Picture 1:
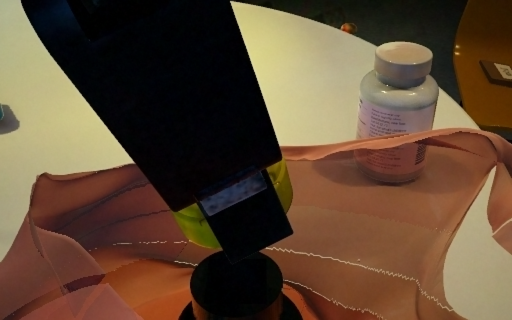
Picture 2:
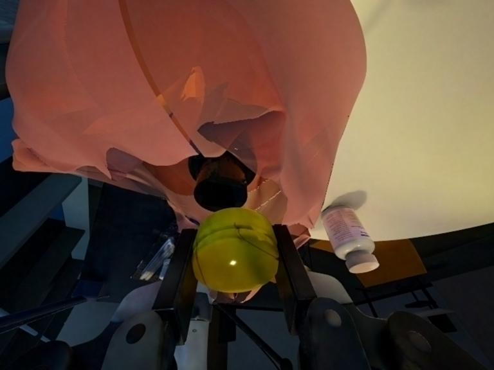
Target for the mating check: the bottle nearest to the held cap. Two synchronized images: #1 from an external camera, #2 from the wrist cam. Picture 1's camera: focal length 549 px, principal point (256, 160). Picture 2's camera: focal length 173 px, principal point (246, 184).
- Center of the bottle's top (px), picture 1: (236, 280)
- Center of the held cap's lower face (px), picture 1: (235, 203)
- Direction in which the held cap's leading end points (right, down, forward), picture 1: [0.27, 0.76, 0.59]
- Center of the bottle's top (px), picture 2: (221, 196)
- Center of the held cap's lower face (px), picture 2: (236, 238)
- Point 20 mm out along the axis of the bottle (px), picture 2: (218, 224)
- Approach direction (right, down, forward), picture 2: [-0.05, -0.69, 0.72]
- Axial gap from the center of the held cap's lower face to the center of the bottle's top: 27 mm
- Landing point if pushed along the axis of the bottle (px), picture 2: (235, 199)
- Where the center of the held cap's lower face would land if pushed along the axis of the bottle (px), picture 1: (238, 260)
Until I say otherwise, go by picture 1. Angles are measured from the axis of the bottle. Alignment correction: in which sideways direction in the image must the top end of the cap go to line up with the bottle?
Right
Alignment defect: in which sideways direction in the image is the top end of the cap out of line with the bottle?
Left
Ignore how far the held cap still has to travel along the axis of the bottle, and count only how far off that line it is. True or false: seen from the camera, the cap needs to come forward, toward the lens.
True
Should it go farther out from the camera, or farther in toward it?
Farther in toward the camera, 10 mm.
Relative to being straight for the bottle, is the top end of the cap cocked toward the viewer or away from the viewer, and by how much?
Toward the viewer, 2.5°
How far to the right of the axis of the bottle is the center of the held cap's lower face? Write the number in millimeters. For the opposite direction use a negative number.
1
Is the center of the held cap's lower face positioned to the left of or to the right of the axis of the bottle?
Right
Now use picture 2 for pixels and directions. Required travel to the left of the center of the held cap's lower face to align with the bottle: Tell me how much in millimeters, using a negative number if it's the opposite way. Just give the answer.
9
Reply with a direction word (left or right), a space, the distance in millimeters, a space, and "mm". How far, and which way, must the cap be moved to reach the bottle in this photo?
left 9 mm
